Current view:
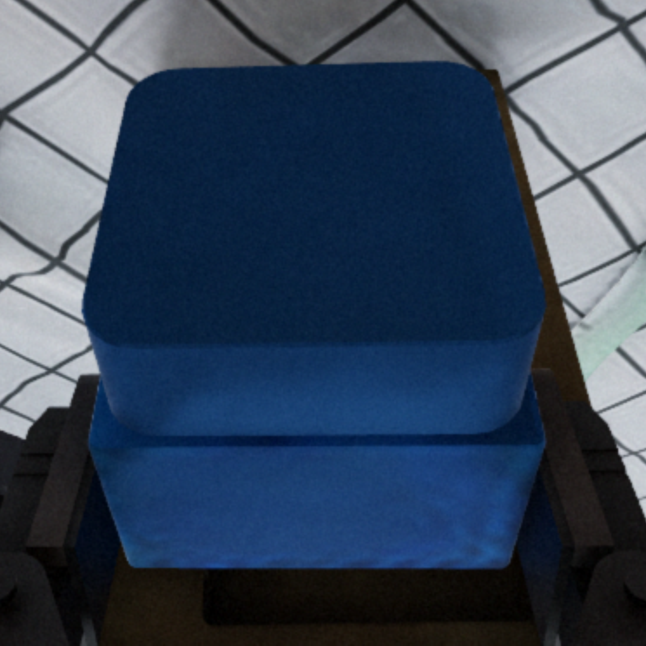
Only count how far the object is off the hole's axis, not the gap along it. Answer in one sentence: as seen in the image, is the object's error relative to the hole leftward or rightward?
Its error is leftward.
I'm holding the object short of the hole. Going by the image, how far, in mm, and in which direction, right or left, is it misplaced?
12.5 mm, left
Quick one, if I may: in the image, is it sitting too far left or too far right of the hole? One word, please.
left
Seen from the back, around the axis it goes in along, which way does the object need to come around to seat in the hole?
Counterclockwise
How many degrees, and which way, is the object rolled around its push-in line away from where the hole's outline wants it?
2° clockwise.
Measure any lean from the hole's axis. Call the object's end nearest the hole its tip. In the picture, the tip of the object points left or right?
right
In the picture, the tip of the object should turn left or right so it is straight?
left
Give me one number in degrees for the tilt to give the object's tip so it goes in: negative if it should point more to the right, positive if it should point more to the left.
+2°
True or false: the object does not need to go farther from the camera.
False
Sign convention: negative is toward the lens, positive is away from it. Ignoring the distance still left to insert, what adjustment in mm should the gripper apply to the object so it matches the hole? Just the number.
2.2
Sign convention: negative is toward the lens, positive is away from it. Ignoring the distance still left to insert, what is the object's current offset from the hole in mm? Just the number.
-2.2
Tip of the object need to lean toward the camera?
No
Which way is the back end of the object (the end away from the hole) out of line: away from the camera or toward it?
Away from the camera
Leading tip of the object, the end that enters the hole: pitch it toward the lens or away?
Away
